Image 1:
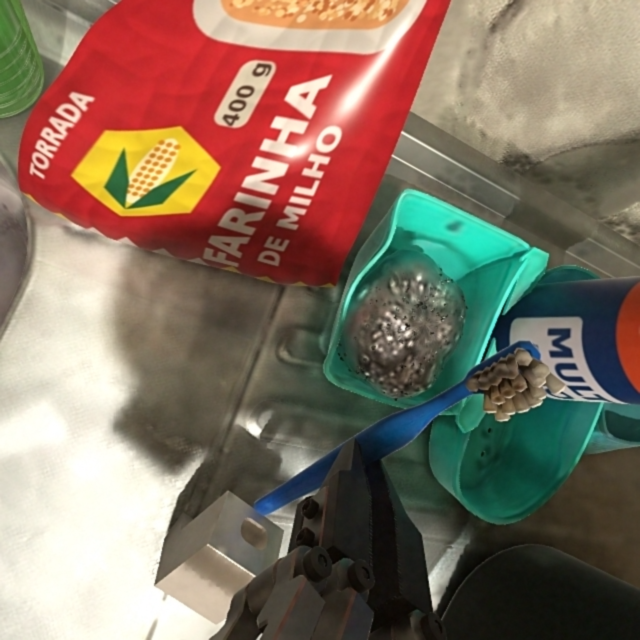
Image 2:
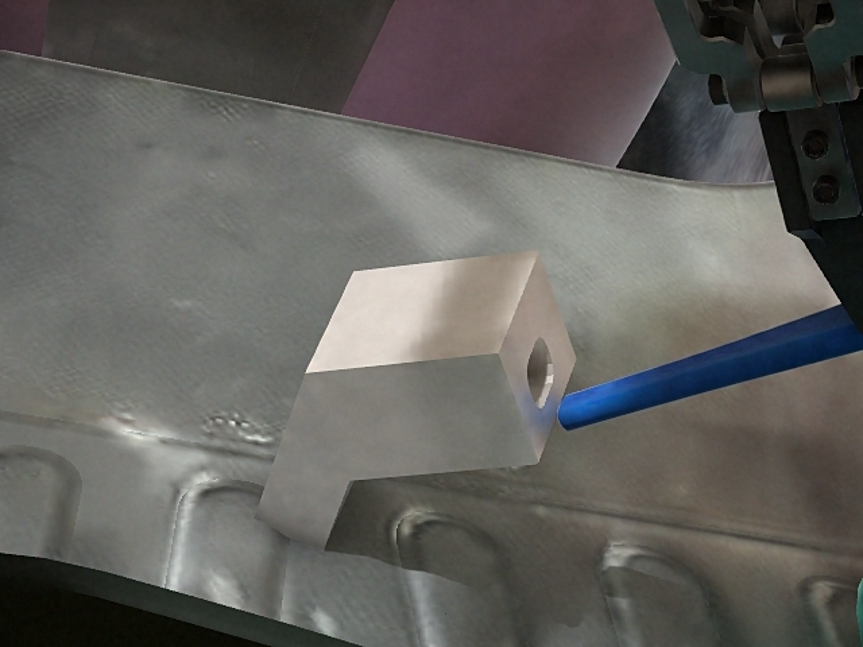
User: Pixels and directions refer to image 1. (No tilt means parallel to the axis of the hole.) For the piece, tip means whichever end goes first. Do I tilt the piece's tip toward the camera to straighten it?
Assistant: Yes.
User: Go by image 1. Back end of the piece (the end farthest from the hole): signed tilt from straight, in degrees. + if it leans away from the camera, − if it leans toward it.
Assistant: -11°
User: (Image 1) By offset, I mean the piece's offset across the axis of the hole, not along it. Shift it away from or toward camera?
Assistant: Toward
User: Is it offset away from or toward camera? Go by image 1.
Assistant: Away
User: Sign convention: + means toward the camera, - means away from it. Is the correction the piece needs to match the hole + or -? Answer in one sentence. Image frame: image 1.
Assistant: The correction is +.
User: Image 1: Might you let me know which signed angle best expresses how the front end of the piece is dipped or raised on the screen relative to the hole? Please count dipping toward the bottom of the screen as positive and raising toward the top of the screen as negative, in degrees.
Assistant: -5°
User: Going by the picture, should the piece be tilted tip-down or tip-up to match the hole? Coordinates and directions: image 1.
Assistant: tip-down
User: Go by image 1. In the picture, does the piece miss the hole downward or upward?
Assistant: It misses upward in the picture.
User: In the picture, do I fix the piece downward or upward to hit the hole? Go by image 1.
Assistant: Fix it downward in the picture.
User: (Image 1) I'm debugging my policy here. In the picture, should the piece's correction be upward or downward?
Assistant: Downward
